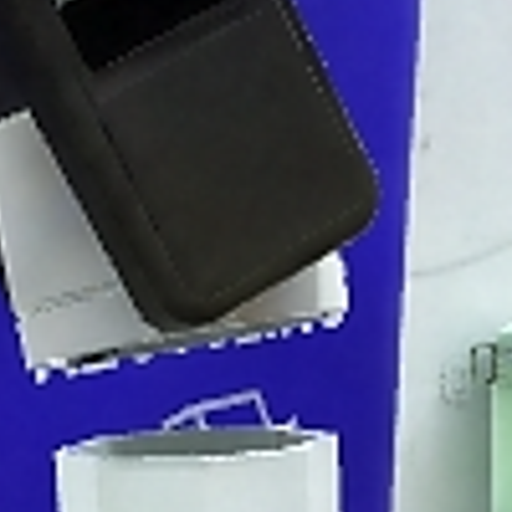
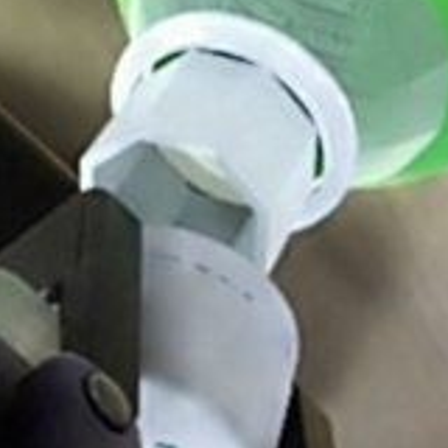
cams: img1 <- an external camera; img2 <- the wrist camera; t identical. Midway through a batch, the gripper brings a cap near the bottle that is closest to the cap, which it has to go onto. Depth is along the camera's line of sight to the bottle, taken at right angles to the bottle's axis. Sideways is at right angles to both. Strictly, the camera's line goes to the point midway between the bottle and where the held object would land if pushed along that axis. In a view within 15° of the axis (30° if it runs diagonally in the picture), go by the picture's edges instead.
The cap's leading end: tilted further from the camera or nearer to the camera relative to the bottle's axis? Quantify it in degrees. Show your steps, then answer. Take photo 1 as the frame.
If it were straight, the cap would be seen about 87° from end-on
It's seen about 92° from end-on
Its rear end leans 92 - 87 = 5° further from the camera, so its leading end points nearer to the camera
So: 5 degrees nearer
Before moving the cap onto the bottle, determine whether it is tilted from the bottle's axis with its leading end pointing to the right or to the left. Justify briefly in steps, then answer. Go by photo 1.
Leading end at (187, 342)
10 mm back along its center line: (167, 231)
If it were straight, that would be at (181, 229)
The difference has a component of 14.5 px to the left
At about 11.07 px/mm, that's 14.5 / 11.07 = 1.3 mm
Its rear end leans asin(1.3 / 10) = 7° that way, so its leading end points to the right
So: right
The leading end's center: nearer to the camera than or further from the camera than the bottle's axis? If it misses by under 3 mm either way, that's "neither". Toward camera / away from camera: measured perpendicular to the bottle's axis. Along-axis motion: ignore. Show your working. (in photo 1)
Photo 1: leading end at (187, 342), bottle at (197, 442)
Photo 2: leading end at (168, 324), bottle at (172, 219)
Let g be the gap along the axis, d the offset away from photo 1's camera, and s the offset to the right in photo 1
s ≈ -0.4 mm
In photo 1 it looks 9.1 mm out along the axis: 0.99 g + 0.11 d = 9.1
In photo 2 it looks 6.0 mm across the axis (right is positive): 0.7 d - 0.72 s = 6.0
Solving: g = 8.3 mm, d = 8.2 mm
So: further
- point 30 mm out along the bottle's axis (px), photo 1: (177, 79)
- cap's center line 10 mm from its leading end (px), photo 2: (145, 392)
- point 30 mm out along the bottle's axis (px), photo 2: (54, 403)
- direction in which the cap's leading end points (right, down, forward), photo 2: [0.19, -0.47, 0.86]
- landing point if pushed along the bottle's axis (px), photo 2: (196, 277)
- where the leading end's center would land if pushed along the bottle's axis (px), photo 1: (192, 432)
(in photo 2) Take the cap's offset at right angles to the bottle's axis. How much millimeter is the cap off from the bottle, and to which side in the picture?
5.9 mm to the right
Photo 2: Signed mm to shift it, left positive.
5.9 mm
